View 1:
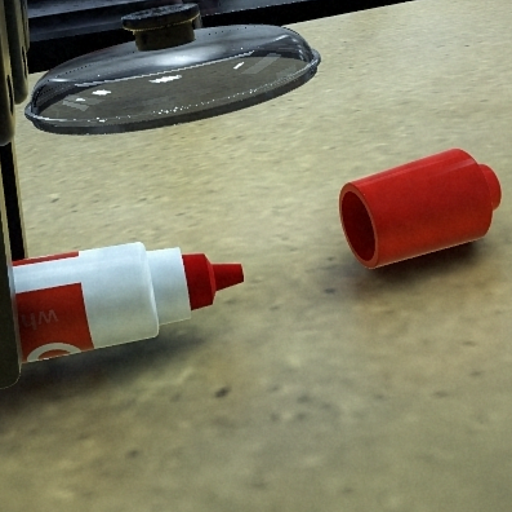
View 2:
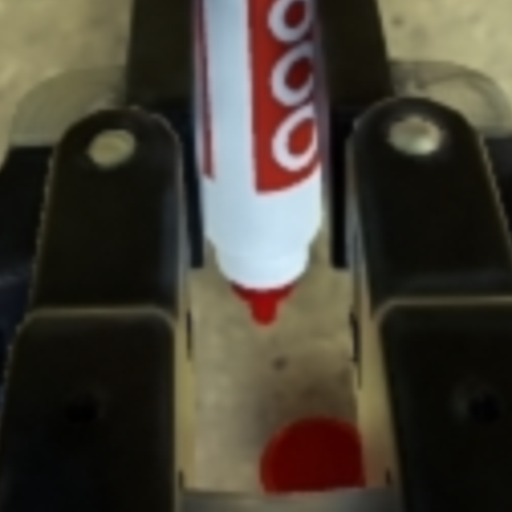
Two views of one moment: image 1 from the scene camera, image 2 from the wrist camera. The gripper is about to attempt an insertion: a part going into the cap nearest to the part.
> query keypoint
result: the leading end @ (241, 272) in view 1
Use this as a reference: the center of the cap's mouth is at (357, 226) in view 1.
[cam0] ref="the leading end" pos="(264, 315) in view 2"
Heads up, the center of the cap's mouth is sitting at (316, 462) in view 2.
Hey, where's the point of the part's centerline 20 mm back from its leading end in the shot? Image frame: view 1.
(126, 293)
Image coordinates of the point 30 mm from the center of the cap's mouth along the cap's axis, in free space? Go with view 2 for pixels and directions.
(279, 278)
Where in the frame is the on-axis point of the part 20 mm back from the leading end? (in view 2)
(259, 192)
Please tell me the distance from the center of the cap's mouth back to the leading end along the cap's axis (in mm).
24.1
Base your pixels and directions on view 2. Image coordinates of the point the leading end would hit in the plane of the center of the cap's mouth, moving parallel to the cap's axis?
(294, 461)
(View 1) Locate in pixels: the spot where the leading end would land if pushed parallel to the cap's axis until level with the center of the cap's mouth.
(366, 234)
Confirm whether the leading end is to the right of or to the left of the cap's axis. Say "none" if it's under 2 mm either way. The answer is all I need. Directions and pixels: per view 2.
Left
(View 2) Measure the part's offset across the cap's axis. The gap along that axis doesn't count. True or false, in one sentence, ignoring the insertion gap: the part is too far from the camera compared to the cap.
True, it is too far from the camera.
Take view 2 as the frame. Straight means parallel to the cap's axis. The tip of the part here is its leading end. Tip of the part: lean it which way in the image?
Right
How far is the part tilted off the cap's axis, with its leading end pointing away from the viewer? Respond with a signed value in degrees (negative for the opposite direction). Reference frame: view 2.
+4.7
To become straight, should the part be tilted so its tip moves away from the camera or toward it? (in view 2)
It should be tilted so its tip moves toward the camera.
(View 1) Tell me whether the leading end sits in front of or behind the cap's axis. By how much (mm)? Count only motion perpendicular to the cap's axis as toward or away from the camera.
2.5 mm in front
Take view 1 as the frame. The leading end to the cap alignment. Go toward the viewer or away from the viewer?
Away
